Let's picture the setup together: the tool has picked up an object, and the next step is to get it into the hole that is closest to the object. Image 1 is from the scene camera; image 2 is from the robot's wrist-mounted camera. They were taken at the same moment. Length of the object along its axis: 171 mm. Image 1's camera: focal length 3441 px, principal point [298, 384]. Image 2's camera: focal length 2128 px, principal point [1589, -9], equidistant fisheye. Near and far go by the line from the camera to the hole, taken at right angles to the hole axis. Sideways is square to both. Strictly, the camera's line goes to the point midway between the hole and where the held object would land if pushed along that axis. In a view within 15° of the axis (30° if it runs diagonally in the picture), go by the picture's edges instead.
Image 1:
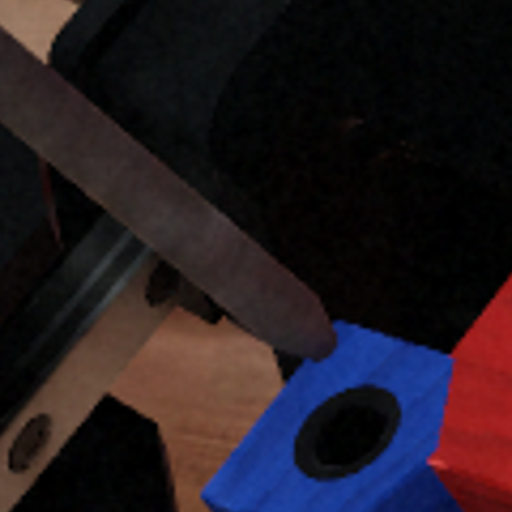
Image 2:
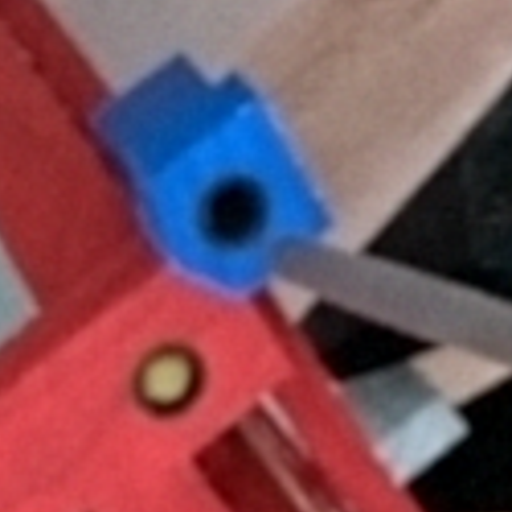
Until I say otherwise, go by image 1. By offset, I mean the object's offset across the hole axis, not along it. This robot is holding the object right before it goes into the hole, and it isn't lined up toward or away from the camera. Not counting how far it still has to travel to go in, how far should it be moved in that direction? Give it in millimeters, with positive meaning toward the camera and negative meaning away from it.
+2.2 mm
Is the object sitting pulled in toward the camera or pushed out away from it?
Pushed out away from the camera, 2.2 mm.
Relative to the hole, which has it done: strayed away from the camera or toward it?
away
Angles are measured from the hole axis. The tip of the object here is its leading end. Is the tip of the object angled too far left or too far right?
Too far right
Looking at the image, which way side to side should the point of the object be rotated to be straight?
Left
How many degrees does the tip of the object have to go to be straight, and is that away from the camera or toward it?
8°, away from the camera
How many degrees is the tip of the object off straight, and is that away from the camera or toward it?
8°, toward the camera
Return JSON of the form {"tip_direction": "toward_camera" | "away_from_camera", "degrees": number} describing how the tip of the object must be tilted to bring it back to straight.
{"tip_direction": "away_from_camera", "degrees": 8}
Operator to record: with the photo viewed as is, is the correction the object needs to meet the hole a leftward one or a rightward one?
Leftward
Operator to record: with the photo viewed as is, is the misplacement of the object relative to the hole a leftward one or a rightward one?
Rightward
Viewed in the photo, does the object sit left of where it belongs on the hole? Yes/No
No
